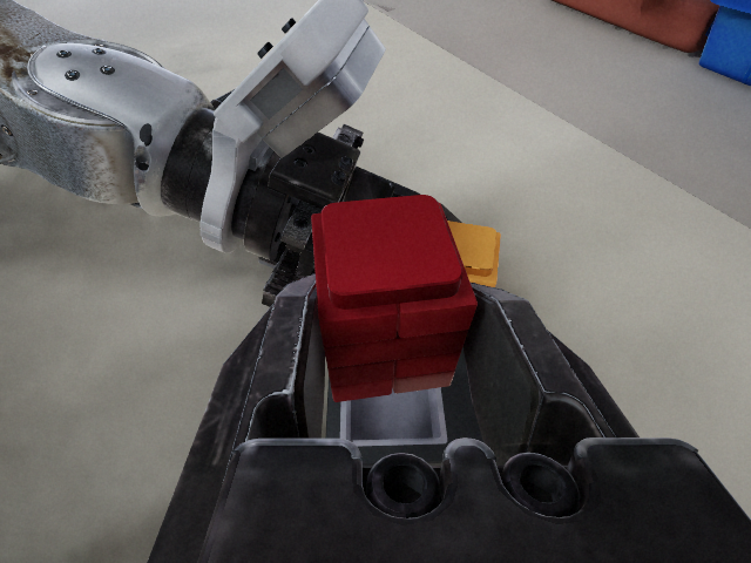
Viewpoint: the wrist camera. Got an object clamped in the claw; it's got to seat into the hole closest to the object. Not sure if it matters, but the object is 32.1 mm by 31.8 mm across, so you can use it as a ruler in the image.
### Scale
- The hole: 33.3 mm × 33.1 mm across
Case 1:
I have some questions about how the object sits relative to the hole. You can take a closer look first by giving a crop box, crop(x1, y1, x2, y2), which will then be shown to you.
crop(240, 170, 550, 480)
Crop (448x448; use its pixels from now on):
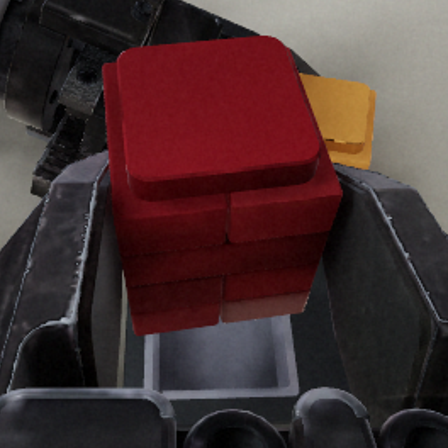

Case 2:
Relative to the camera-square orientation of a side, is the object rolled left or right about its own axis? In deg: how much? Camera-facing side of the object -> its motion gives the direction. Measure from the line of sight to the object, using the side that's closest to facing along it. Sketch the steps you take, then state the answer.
Across its lower end, its midline runs from (127, 261) to (284, 241)
Square to the camera, that would run from (127, 248) to (287, 254)
So it's rolled about 11° right
=> right, 11°

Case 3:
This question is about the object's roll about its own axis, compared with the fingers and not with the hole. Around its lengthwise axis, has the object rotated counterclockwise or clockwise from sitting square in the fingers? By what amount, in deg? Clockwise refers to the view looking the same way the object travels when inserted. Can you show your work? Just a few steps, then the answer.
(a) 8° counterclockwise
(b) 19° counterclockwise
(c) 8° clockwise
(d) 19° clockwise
Across its lower end, its midline runs from (127, 261) to (284, 241)
Square in the fingers, that would run from (127, 251) to (286, 251)
So it's rolled about 8° counterclockwise
=> a

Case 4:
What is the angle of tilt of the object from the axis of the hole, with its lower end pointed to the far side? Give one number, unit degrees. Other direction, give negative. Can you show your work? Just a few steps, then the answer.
If it were straight, the object would be seen about 30° from end-on
It's seen about 30° from end-on
Its back end leans 30 - 30 = 0°
=> 0

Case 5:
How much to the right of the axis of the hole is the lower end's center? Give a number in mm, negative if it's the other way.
-2.7

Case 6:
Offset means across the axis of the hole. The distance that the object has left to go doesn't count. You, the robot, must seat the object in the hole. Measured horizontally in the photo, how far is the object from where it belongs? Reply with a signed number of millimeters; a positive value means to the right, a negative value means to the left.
-2.7 mm

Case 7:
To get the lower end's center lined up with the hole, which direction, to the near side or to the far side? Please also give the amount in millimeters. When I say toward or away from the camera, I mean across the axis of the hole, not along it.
far side, 2.6 mm

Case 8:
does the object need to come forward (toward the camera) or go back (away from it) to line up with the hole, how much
back, 2.6 mm

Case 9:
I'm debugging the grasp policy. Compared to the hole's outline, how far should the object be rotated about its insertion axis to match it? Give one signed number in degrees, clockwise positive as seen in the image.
7°
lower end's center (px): (207, 251)
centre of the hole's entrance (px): (217, 324)
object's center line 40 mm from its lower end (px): (212, 114)
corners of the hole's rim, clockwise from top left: (154, 269), (275, 265), (290, 387), (152, 391)
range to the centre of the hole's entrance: 16.0 cm
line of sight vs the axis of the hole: 23°
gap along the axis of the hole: 41.4 mm
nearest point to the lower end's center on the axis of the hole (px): (220, 240)
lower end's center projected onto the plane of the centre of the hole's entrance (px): (207, 333)
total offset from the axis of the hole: 3.7 mm
